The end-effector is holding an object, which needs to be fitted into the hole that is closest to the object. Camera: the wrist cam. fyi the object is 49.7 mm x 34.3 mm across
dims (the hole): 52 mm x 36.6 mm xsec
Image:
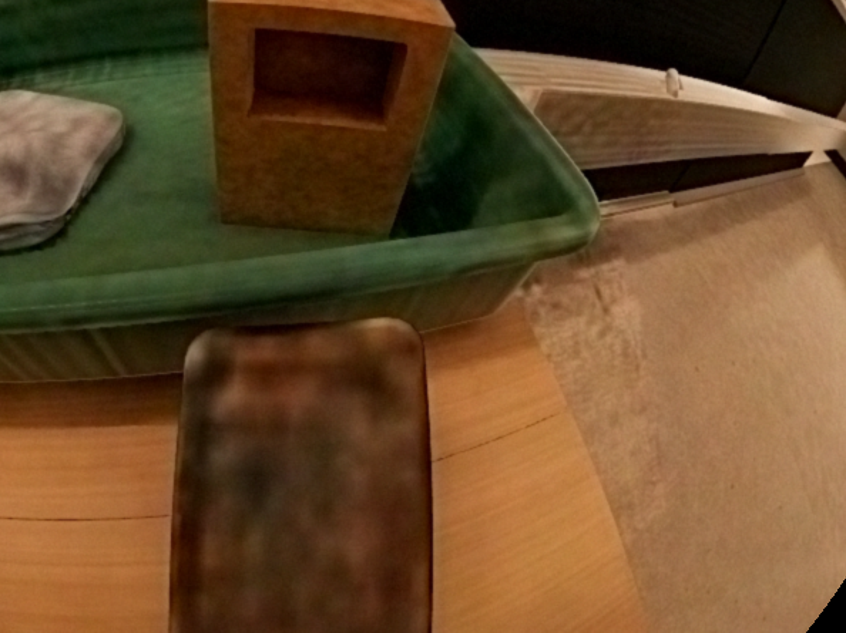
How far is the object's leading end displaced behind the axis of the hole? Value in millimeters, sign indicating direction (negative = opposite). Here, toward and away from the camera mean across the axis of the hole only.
+17.4
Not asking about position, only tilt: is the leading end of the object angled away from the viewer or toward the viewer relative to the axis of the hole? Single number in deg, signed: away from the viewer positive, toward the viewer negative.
-7
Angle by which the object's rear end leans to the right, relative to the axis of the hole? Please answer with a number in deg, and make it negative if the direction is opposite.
+1
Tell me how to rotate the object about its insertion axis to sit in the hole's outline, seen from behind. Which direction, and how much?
Clockwise, 16 degrees
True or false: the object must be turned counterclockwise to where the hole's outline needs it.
False
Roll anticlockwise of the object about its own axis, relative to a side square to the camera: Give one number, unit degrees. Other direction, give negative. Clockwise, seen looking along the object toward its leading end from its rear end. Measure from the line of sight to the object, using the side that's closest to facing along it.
+11
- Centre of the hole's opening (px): (323, 81)
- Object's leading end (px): (312, 344)
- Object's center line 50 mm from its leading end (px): (310, 558)
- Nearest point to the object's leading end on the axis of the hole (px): (320, 308)
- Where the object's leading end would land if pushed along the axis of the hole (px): (318, 122)
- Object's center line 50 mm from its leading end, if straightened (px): (304, 561)
